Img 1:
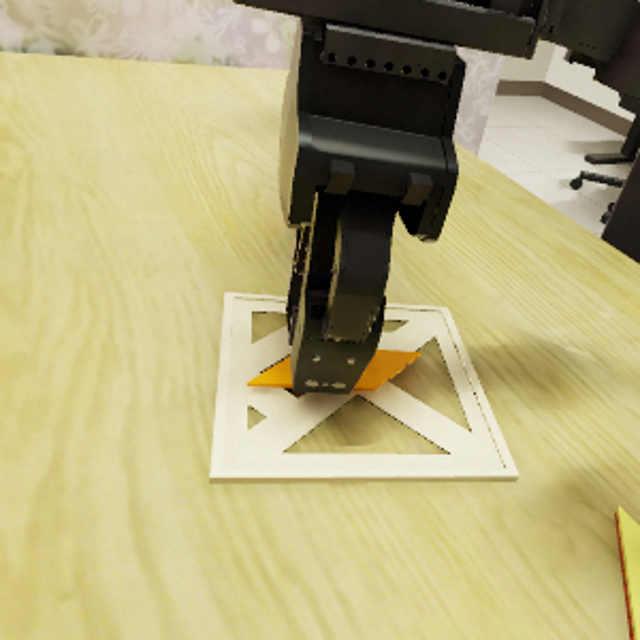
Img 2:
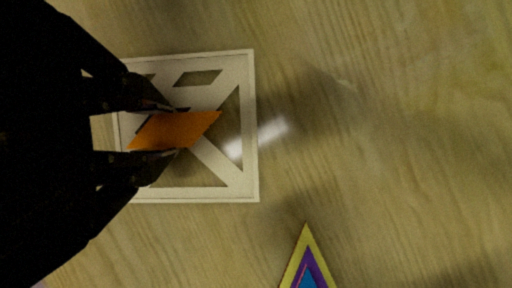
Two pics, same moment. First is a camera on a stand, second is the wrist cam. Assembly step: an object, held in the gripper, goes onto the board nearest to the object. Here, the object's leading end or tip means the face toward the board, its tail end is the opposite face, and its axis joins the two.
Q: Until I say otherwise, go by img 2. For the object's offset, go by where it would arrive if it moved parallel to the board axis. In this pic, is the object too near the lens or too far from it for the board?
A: Too far
